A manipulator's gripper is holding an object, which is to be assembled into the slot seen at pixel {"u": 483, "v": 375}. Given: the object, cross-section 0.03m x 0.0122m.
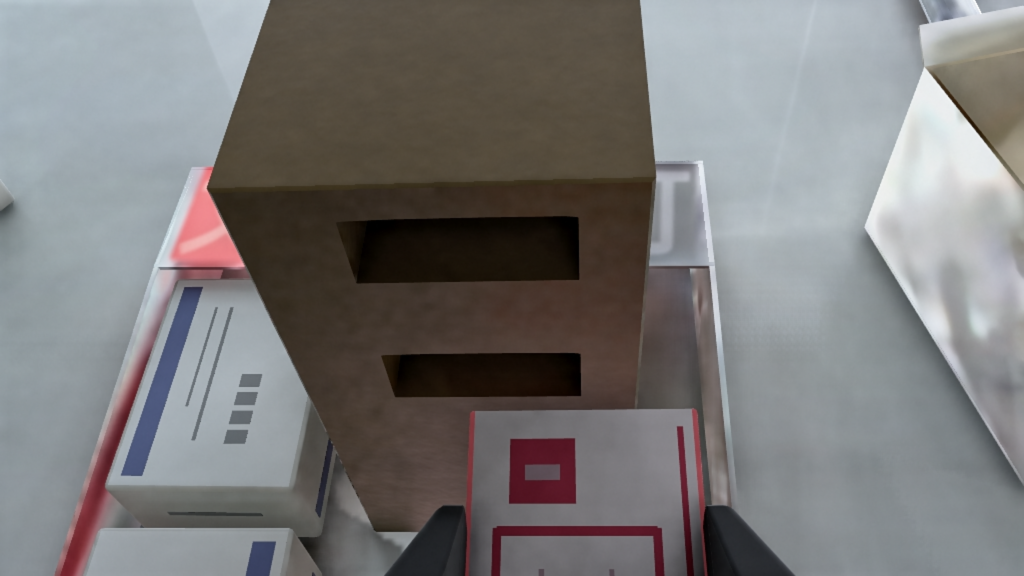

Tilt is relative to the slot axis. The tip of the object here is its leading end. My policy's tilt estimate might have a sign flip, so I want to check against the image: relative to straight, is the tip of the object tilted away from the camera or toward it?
The tip is tilted toward the camera.
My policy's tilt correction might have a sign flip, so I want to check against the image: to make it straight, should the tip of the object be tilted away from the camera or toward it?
The tip should be tilted away from the camera.
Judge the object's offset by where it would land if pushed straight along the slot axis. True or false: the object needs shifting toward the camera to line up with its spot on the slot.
False
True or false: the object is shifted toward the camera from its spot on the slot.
True
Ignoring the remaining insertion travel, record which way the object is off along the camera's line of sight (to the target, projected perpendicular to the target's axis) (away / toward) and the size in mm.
Toward, 11.1 mm
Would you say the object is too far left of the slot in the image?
No
